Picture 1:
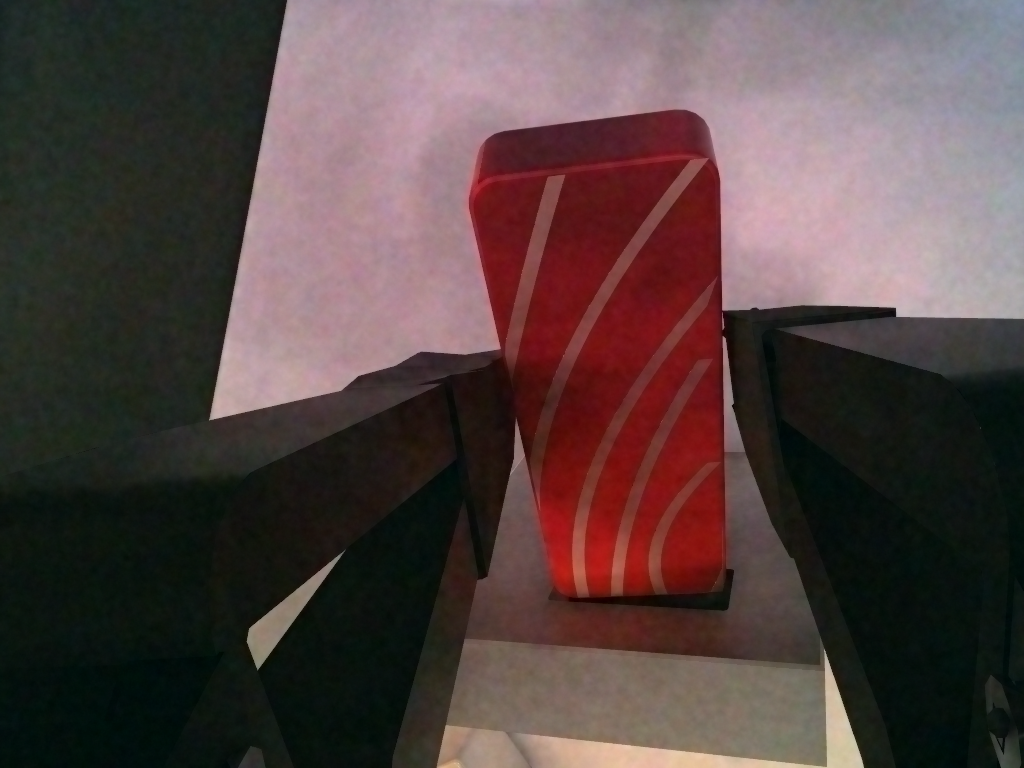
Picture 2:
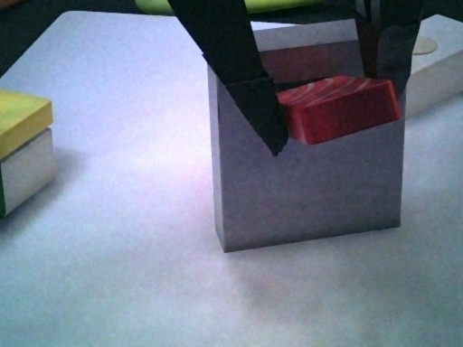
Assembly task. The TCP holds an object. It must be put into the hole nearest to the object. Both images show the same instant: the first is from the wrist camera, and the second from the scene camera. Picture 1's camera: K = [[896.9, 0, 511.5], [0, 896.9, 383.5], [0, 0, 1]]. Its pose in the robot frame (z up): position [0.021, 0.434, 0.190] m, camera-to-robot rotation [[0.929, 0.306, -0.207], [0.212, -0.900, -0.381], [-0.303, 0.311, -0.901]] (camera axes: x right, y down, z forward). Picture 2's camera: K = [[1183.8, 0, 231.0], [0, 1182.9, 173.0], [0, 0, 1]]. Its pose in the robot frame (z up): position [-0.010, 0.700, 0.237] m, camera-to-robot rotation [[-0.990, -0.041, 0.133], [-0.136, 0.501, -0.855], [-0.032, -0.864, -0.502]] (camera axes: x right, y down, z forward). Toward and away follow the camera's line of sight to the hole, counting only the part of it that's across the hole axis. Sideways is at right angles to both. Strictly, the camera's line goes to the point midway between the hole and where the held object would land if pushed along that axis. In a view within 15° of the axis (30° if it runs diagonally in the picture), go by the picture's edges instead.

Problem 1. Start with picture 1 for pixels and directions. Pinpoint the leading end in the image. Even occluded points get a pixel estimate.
(640, 569)

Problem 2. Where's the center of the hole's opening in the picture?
(641, 584)

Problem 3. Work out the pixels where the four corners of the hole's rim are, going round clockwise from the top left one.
(566, 561), (734, 569), (727, 610), (546, 600)

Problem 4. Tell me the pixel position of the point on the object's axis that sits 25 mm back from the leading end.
(627, 463)

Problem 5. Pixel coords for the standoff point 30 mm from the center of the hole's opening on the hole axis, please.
(625, 408)

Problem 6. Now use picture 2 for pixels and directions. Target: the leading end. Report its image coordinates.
(302, 102)

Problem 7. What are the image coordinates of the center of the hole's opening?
(300, 97)

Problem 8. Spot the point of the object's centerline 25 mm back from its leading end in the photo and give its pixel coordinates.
(316, 105)

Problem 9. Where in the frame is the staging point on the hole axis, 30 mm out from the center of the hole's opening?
(326, 140)

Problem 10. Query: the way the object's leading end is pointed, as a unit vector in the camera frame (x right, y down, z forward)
[-0.11, -0.10, 0.99]

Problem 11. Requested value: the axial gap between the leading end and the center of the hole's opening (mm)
2

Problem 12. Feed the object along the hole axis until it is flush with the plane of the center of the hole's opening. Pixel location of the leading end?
(300, 99)

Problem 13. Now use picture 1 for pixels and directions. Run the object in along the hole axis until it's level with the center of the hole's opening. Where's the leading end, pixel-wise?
(641, 582)

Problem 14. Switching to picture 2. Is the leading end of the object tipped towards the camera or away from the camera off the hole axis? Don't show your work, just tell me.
away

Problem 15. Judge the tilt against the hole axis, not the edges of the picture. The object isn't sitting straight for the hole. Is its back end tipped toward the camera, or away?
Toward

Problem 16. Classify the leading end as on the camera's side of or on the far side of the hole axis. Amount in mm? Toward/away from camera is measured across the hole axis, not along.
1 mm to the far side

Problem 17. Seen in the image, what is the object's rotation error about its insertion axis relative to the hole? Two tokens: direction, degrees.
anticlockwise 10.2

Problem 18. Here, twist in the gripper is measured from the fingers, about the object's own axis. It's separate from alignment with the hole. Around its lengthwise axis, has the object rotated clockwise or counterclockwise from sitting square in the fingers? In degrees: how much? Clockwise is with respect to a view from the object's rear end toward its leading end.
0.8 deg clockwise
